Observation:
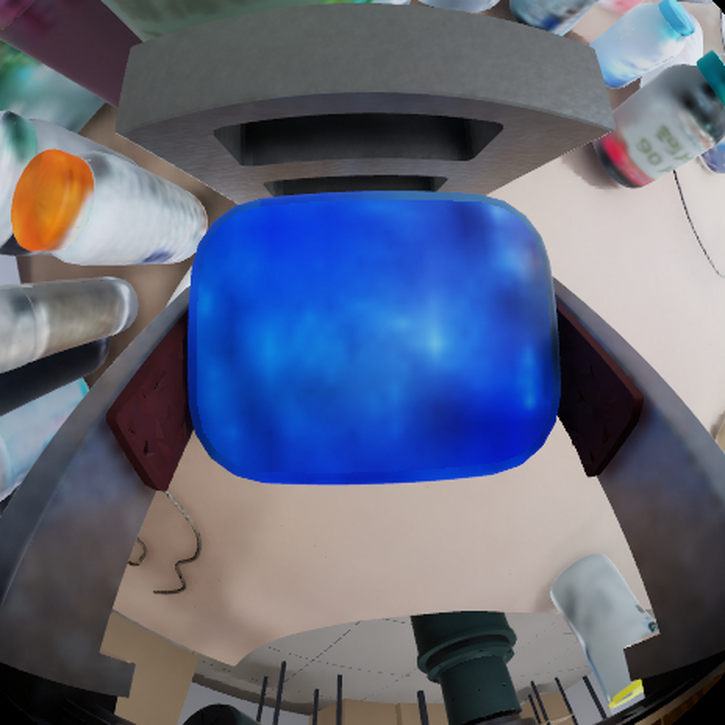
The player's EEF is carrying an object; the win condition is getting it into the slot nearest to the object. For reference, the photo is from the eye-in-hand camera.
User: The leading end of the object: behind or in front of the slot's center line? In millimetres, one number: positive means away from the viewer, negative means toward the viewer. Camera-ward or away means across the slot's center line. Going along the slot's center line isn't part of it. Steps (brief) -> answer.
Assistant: Leading end at [369, 216], slot at [359, 139]
Gap along the axis ≈ 22.9 mm
Pushed straight in, it lands at [364, 116]
Its miss has a component of 22.7 px toward the viewer
Scale that way ≈ 1.68 px/mm
Offset = 22.7 / 1.68 = 13.5 mm
So: -13.5

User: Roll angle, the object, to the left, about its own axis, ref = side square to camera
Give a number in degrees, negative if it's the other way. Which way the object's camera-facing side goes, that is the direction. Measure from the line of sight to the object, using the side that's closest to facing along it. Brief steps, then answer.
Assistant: Across its leading end, its midline runs from [248, 223] to [488, 218]
Square to the camera, that would run from [249, 225] to [489, 216]
So it's rolled about 2° to the right
So: -2

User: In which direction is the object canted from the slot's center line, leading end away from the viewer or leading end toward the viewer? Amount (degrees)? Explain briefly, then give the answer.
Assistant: If it were straight, the object would be seen about 80° from end-on
It's seen about 66° from end-on
Its tail end leans 80 - 66 = 14° toward the viewer, so its leading end points away from the viewer
So: 14 degrees away

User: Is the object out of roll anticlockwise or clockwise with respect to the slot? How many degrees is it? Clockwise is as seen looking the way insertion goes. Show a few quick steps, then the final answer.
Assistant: Across its leading end, its midline runs from [248, 223] to [488, 218]
Matched to the slot, that would run from [247, 222] to [487, 219]
So it's rolled about 2° anticlockwise
So: 2 degrees anticlockwise
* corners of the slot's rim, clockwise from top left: [205, 130], [512, 124], [469, 162], [244, 167]
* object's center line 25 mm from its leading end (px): [373, 338]
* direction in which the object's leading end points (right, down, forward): [-0.03, -1.00, 0.04]
